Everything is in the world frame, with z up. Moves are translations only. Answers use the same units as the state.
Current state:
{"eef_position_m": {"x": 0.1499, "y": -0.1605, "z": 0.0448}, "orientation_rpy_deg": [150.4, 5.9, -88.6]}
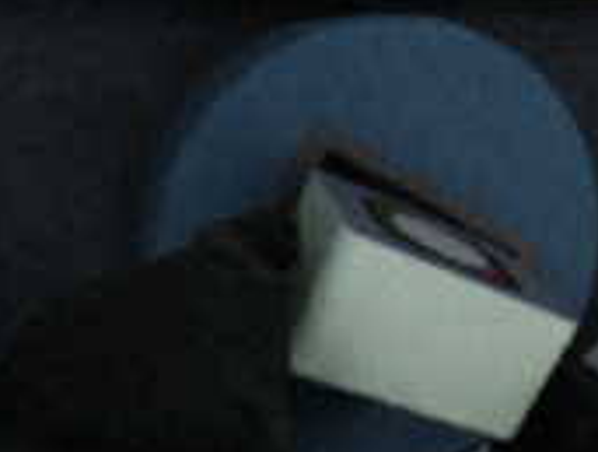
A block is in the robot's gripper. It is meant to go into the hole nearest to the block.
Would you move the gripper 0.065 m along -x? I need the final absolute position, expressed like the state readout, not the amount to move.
{"x": 0.0849, "y": -0.1605, "z": 0.0448}

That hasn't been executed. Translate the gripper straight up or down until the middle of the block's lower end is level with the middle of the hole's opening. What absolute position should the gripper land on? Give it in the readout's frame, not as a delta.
{"x": 0.1499, "y": -0.1605, "z": 0.0410}

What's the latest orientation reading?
[150.4, 5.9, -88.6]
